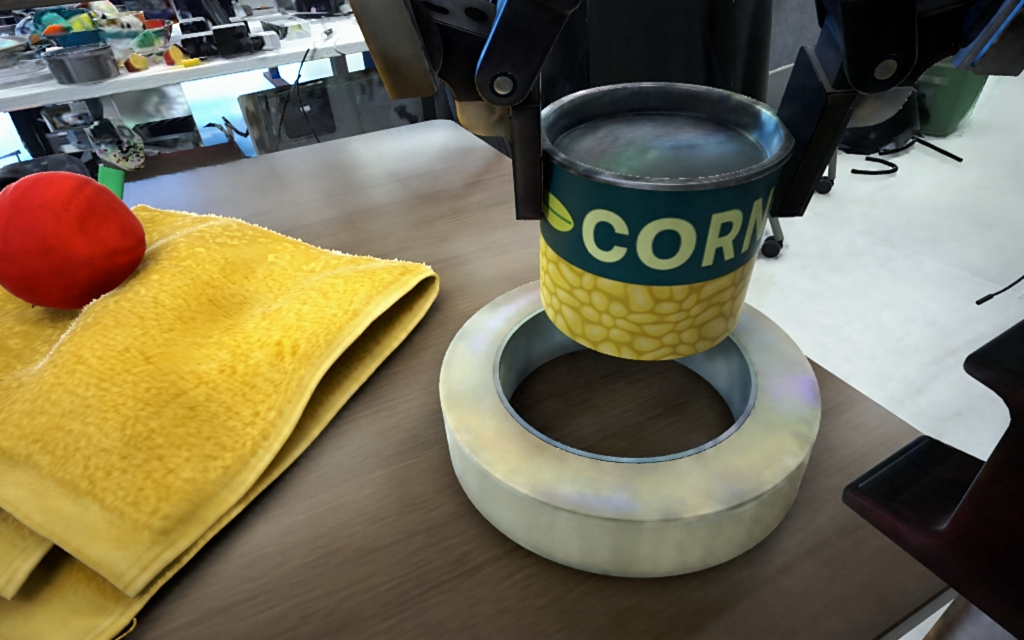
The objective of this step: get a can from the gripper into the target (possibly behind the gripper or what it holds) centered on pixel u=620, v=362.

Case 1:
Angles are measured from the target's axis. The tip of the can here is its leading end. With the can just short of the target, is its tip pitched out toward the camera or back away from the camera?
Back away from the camera
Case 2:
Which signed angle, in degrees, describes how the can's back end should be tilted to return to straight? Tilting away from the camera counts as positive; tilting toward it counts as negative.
+4°
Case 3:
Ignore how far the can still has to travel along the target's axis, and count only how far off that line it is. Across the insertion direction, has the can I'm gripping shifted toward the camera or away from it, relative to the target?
It has shifted away from the camera.
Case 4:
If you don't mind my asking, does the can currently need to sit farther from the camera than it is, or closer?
closer
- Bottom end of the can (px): (638, 293)
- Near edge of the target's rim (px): (612, 458)
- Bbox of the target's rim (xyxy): [498, 295, 751, 458]
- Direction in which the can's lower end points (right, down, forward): [0.04, 0.76, 0.65]
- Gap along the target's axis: 12.7 mm
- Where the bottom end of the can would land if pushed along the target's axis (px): (635, 324)
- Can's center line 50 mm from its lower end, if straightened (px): (650, 141)
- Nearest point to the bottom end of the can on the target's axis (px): (622, 330)
